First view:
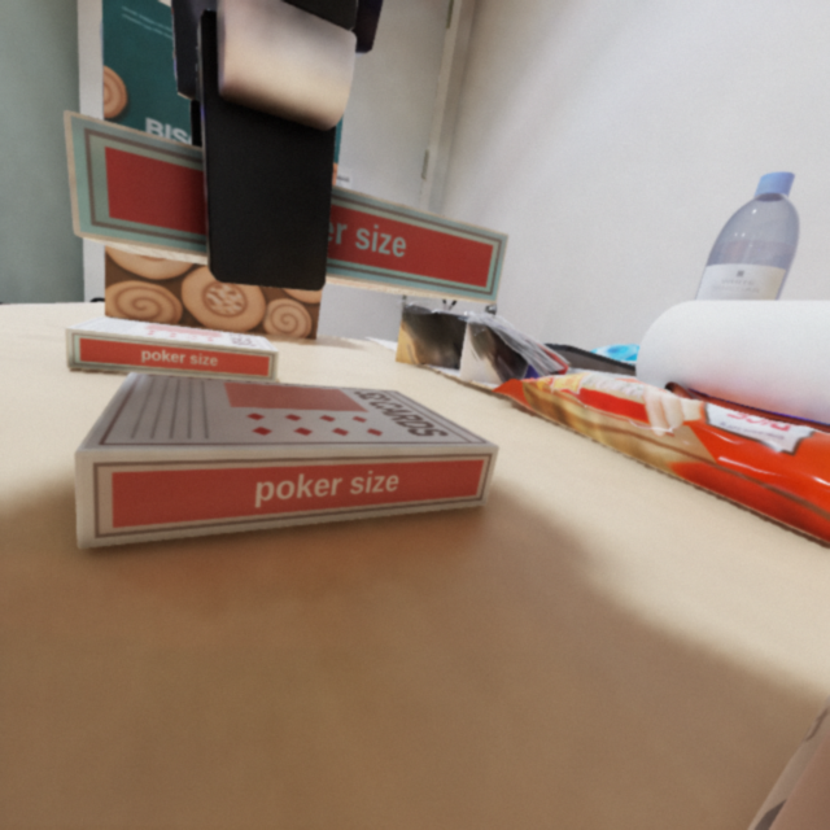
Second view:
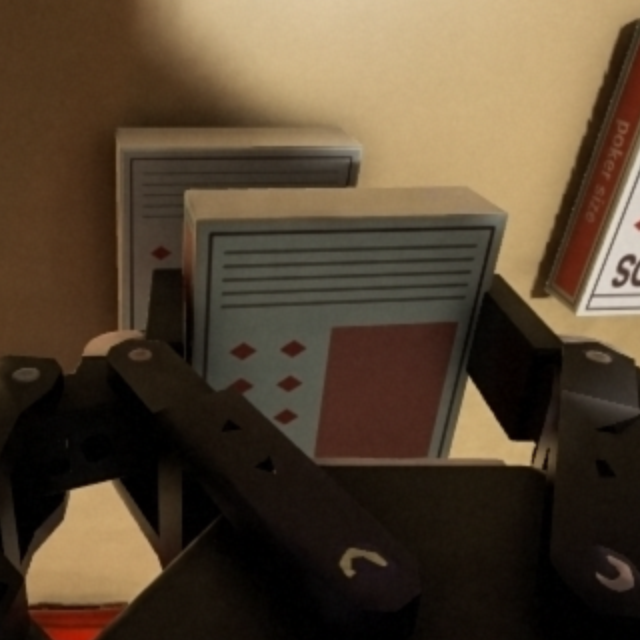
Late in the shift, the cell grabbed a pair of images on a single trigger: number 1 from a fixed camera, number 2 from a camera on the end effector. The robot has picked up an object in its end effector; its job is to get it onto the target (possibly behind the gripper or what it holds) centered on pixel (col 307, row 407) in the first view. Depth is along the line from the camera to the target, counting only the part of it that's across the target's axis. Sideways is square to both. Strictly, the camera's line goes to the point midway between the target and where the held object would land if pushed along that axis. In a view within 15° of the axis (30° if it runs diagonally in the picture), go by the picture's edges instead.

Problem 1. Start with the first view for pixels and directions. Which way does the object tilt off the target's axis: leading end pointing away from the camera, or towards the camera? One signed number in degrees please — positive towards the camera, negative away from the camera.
-1.4
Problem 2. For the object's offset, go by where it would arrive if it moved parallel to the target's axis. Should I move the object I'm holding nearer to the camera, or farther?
I should move it nearer.
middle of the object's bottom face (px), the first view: (304, 277)
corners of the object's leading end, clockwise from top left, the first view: (72, 236), (497, 304), (395, 294), (127, 252)
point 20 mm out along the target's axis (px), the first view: (314, 336)
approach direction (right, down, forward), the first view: [-0.17, 0.96, 0.23]
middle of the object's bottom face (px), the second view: (309, 360)
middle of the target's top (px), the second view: (233, 297)
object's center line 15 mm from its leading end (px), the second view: (327, 395)
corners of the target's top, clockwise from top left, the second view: (118, 145), (365, 145), (321, 412), (121, 426)
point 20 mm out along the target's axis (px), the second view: (248, 334)
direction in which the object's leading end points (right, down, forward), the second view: [-0.15, -0.45, 0.88]
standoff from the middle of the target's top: 35 mm
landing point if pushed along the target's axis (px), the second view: (274, 290)
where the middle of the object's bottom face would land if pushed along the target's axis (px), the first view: (292, 396)
